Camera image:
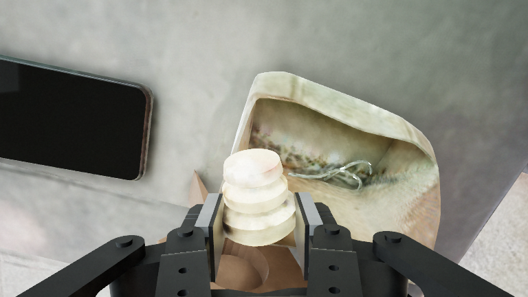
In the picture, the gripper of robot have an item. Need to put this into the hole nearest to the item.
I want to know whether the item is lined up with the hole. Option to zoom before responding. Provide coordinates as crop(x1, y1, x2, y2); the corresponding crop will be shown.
crop(150, 87, 360, 297)
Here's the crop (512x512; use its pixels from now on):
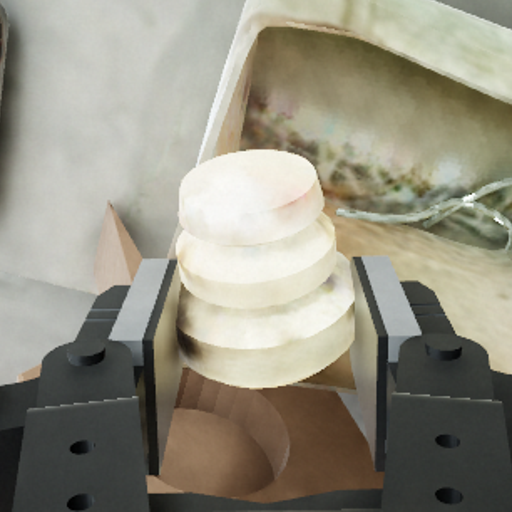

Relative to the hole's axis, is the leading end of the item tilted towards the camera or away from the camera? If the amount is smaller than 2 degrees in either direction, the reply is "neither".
Away

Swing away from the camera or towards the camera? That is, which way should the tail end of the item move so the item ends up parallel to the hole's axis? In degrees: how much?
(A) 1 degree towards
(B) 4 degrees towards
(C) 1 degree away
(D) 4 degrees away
D

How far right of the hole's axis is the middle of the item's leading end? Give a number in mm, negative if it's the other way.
7

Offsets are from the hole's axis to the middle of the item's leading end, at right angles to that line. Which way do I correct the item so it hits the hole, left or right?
left

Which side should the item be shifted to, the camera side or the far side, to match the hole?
The far side, 21 mm.

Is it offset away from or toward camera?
Toward

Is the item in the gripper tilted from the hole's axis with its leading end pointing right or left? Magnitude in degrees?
20 degrees right

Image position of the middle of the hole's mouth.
(207, 428)

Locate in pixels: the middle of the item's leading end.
(268, 339)

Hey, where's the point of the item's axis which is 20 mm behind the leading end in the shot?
(256, 250)

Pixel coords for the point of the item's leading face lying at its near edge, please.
(254, 394)

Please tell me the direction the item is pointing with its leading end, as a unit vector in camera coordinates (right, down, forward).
[0.10, 0.90, 0.42]

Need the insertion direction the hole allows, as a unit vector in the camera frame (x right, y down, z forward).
[-0.26, 0.87, 0.41]

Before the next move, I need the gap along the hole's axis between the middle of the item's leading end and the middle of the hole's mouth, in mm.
45

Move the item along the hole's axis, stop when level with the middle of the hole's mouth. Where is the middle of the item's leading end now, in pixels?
(214, 503)
